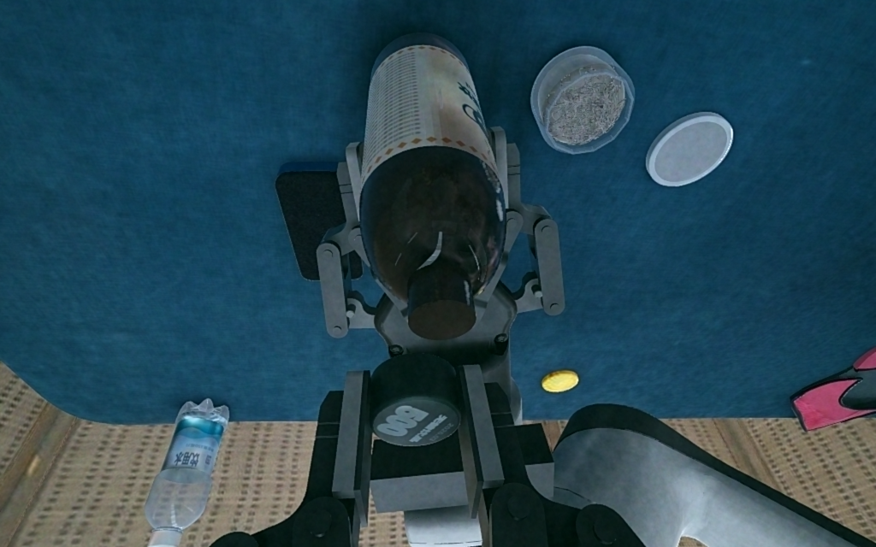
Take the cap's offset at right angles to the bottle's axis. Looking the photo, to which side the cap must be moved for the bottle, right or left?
Right
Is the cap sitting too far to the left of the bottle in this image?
Yes
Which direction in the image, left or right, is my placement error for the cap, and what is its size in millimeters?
Left, 10.8 mm
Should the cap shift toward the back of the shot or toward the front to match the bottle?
Toward the front
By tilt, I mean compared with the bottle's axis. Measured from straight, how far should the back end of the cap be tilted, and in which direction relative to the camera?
7°, away from the camera
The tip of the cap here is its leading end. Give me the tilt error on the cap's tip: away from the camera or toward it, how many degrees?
Away from the camera, 7°
